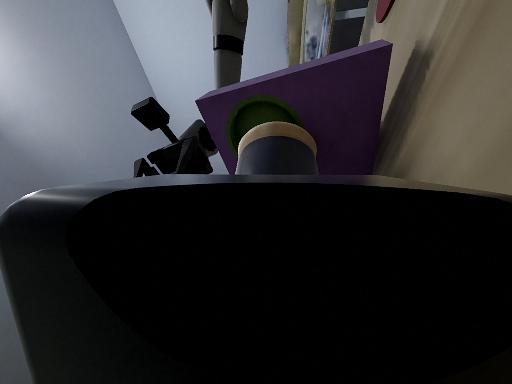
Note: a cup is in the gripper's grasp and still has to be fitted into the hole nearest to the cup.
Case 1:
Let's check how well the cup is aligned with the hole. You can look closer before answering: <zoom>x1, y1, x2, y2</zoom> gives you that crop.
<zoom>190, 30, 380, 220</zoom>
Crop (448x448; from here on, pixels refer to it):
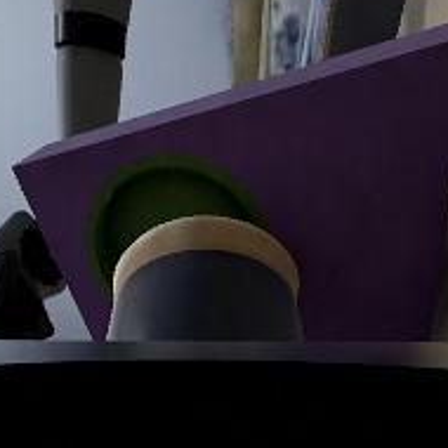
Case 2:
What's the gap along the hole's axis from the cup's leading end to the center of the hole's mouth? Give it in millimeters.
17 mm
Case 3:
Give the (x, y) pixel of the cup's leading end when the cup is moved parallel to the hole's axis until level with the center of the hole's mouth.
(210, 271)
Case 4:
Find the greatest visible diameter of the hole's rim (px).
174 px
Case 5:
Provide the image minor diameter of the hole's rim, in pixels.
154 px
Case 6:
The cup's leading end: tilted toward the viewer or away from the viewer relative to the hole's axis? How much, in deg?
toward, 11.3 degrees
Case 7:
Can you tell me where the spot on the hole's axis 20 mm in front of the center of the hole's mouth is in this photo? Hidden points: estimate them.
(164, 281)
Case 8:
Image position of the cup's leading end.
(203, 289)
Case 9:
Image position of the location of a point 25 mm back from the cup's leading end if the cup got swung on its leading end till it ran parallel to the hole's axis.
(192, 321)
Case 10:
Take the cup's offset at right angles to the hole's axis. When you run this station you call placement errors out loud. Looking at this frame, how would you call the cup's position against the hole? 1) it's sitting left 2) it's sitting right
2
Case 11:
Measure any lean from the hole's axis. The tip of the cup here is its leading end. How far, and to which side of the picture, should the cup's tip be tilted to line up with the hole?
14.2° to the right
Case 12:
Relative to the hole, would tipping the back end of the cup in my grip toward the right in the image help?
No
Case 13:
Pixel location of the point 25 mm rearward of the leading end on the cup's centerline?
(202, 333)
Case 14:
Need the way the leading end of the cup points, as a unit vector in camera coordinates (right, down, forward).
[0.08, -0.86, 0.50]
